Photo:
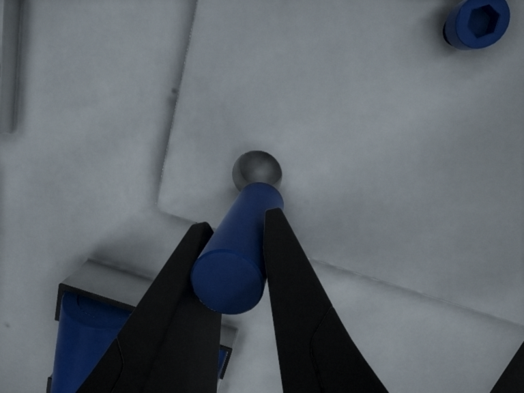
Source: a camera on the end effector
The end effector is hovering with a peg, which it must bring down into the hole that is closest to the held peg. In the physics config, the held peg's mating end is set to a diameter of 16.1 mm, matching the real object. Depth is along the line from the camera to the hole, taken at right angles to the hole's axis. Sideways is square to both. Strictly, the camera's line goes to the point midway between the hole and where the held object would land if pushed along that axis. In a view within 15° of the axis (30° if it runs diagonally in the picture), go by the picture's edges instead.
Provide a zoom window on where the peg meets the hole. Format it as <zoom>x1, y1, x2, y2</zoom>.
<zoom>170, 110, 350, 290</zoom>
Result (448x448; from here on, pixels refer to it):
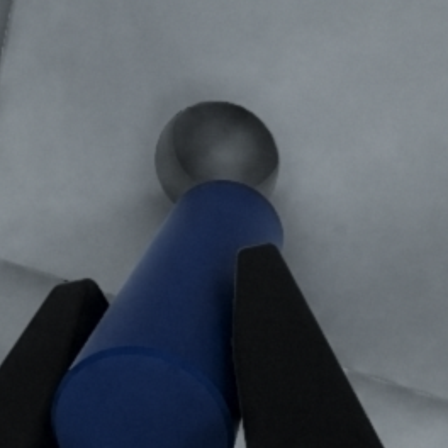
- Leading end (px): (225, 235)
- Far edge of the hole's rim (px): (194, 217)
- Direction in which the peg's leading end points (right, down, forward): [0.14, -0.32, 0.94]
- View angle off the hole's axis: 17°
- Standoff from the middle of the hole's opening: 2.8 mm
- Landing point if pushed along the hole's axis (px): (227, 228)
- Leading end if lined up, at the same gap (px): (213, 168)
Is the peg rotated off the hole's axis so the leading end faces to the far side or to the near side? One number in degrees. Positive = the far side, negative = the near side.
-1
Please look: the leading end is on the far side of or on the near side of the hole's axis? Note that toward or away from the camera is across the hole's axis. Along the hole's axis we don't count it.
Far side
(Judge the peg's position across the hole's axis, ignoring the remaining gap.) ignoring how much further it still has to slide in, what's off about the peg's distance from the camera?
it's too far
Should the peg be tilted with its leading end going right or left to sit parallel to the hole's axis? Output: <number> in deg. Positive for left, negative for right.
+1
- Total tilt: 2°
